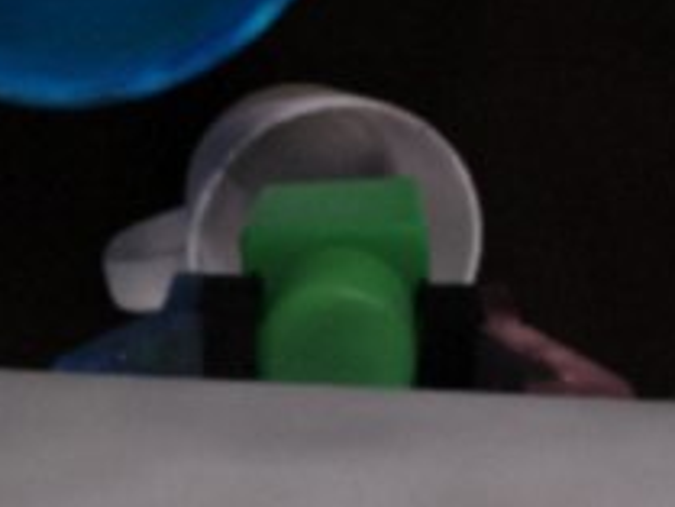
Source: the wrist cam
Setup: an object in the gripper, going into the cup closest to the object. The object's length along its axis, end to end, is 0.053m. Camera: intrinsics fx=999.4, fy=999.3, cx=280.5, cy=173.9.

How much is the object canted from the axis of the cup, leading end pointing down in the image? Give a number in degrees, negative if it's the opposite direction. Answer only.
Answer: 1
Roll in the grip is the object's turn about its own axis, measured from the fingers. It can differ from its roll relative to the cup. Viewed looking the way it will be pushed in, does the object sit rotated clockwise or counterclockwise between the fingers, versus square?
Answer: counterclockwise
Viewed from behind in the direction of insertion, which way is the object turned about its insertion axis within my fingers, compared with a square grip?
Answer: Anticlockwise
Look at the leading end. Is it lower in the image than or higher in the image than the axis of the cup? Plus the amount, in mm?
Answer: Higher, 0.4 mm
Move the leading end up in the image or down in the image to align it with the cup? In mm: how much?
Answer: Down, 0.4 mm
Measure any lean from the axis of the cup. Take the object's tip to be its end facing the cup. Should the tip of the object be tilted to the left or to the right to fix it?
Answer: The tip should be tilted to the left.
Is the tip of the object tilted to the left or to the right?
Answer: The tip is tilted to the right.
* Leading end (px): (343, 255)
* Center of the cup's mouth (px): (337, 248)
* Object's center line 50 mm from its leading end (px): (335, 353)
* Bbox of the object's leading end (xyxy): [259, 174, 426, 331]
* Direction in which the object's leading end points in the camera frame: [0.09, -0.23, 0.97]
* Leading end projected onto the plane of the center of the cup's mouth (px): (337, 247)
